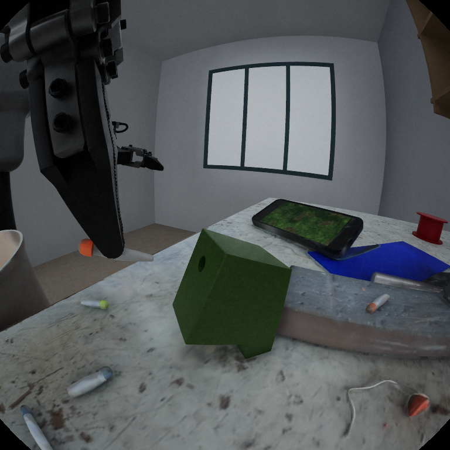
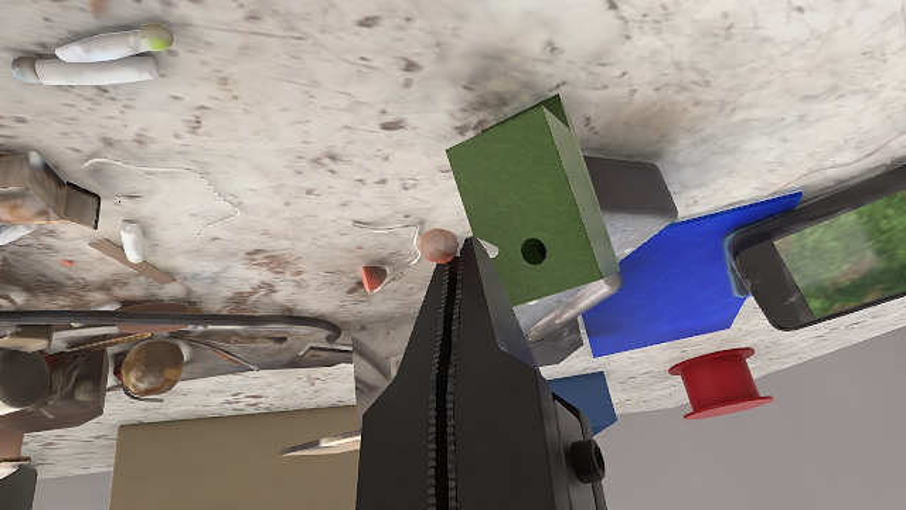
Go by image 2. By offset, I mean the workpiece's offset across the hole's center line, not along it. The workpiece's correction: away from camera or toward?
Toward the camera.

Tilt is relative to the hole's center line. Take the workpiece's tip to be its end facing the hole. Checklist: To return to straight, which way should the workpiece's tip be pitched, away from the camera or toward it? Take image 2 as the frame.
The tip should be pitched 2° away from the camera.

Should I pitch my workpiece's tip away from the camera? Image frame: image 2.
Yes.

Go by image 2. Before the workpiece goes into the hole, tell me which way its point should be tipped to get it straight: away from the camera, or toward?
Away

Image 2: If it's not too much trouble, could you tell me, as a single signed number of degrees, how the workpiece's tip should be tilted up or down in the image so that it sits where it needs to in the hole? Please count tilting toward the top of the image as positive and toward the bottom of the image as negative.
+6°
